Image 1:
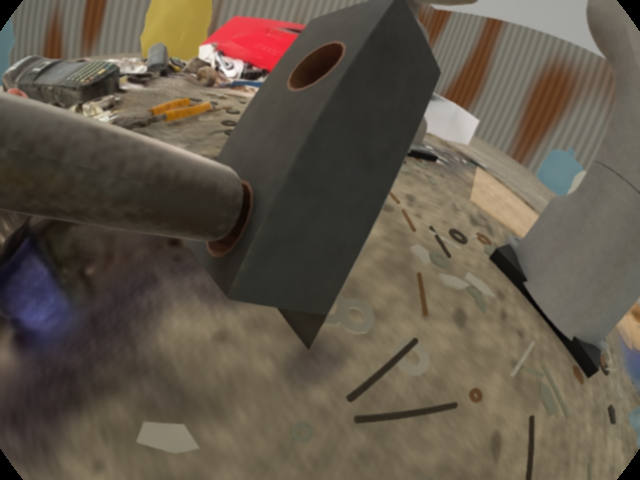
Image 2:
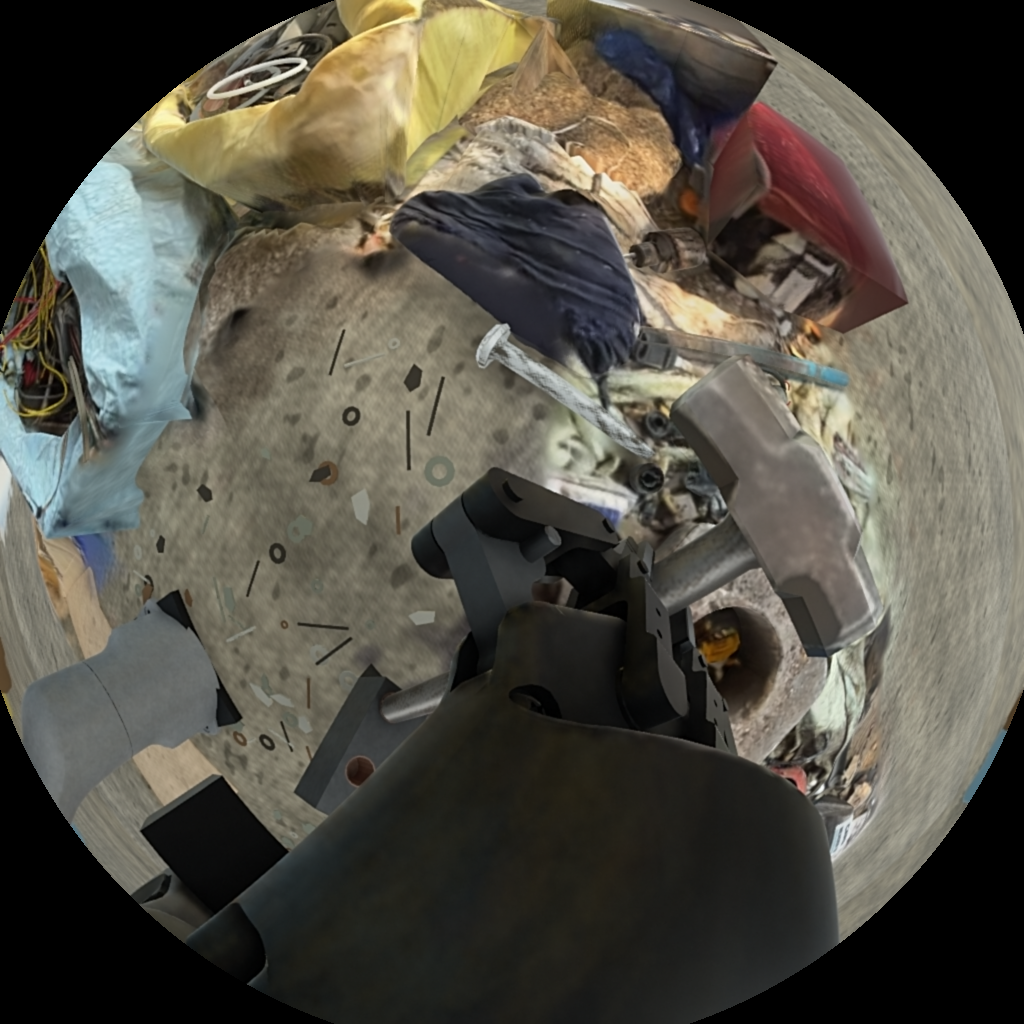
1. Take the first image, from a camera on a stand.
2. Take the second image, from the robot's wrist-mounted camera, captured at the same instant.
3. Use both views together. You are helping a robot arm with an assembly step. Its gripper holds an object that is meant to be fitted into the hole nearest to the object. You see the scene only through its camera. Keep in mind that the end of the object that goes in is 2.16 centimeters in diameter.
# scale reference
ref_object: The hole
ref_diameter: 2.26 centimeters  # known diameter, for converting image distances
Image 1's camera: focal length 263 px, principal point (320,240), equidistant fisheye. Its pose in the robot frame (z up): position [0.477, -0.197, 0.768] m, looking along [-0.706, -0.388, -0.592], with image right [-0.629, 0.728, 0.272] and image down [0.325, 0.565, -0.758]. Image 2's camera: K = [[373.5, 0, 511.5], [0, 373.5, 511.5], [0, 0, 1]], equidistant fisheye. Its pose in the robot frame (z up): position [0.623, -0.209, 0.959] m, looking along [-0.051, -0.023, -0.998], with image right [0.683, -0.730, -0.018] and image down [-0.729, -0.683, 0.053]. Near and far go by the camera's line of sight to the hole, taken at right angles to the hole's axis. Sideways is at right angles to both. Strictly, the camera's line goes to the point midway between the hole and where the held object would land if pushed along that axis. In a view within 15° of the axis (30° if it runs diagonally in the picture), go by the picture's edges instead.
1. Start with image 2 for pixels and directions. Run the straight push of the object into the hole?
Not yet. Tilt the object's rear end 11° toward the bottom of the picture and 5° further from the camera, pivoting on its leading end. Move the object 1 mm toward the top of the picture and 4 mm further from the camera. Then guide it straight in.
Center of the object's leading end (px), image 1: (220,204)
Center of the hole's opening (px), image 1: (226,217)
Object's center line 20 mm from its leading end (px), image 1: (157,188)
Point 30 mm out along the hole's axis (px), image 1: (135,177)
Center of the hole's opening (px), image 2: (393,707)
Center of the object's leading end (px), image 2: (393,709)
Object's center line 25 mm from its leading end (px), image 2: (409,703)
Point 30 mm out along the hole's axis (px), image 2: (416,709)
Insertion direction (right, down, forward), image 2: [-0.77, 0.34, 0.53]
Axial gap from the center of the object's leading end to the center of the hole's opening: 5 mm
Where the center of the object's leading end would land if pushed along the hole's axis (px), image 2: (389,708)
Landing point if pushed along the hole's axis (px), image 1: (234,210)
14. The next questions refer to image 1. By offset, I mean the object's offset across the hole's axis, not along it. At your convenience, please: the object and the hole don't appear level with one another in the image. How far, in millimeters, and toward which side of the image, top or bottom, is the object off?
Toward the top, 3 mm
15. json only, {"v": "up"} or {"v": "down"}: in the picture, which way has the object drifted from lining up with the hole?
{"v": "up"}
